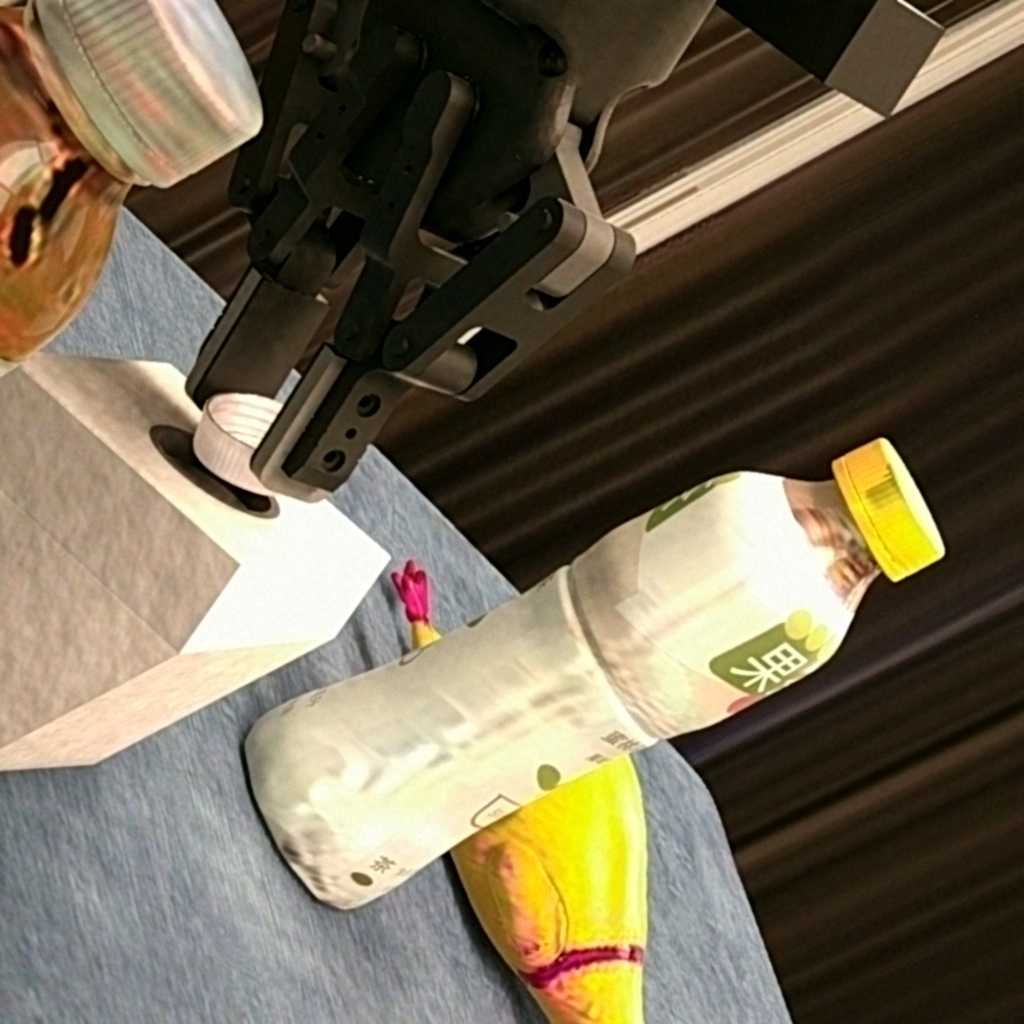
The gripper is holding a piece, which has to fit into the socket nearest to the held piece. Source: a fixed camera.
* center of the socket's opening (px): [215, 471]
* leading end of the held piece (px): [253, 465]
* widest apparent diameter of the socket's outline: 134 px
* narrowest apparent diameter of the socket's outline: 39 px
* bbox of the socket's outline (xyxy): [158, 430, 271, 512]
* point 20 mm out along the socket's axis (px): [259, 406]
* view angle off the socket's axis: 73 deg
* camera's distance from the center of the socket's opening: 68.9 cm
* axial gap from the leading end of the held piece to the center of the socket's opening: 6.6 mm
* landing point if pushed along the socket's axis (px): [239, 486]
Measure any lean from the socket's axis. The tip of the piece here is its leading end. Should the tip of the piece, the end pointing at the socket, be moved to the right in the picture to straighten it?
No
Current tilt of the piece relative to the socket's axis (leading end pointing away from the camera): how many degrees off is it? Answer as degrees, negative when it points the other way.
9
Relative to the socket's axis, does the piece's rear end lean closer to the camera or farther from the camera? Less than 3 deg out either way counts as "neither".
closer
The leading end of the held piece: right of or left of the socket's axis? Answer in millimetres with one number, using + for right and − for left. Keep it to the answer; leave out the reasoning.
6.9
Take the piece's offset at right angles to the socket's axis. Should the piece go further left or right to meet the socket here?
left
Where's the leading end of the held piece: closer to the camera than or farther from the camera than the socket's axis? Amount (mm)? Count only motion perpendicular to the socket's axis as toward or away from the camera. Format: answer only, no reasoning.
farther, 0.6 mm
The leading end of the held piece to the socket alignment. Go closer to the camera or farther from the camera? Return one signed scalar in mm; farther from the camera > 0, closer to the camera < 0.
-0.6
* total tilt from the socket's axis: 15 deg
